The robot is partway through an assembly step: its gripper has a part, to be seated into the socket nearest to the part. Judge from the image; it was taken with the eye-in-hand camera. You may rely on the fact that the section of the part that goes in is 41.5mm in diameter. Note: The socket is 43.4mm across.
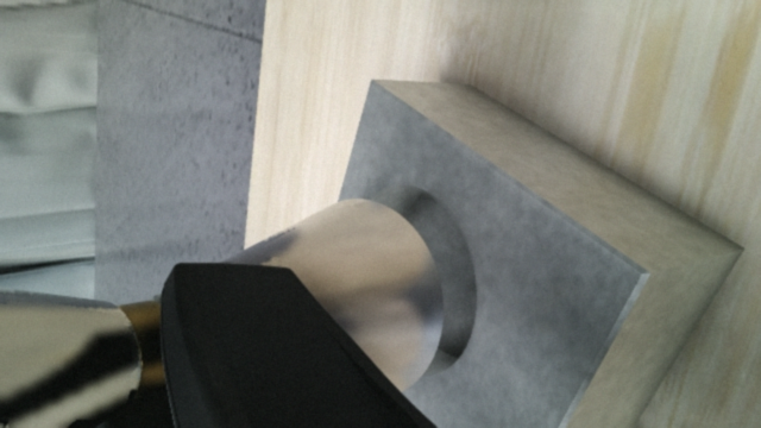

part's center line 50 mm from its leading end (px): (146, 347)
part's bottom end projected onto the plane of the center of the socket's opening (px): (415, 287)
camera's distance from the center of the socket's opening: 15.1 cm
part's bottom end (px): (359, 298)
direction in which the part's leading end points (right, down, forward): [0.61, -0.04, 0.79]
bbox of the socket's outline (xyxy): [350, 184, 476, 376]
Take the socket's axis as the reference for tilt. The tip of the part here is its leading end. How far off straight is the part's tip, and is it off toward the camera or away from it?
14°, away from the camera
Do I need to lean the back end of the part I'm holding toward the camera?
No.
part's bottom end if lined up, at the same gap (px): (350, 290)
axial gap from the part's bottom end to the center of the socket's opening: 15 mm
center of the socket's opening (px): (406, 280)
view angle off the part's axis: 41°
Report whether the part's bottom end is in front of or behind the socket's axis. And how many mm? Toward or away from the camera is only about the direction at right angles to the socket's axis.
in front, 3 mm
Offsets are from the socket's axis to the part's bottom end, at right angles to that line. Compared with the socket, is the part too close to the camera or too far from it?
Too close
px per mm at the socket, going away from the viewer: 2.8
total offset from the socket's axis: 3 mm
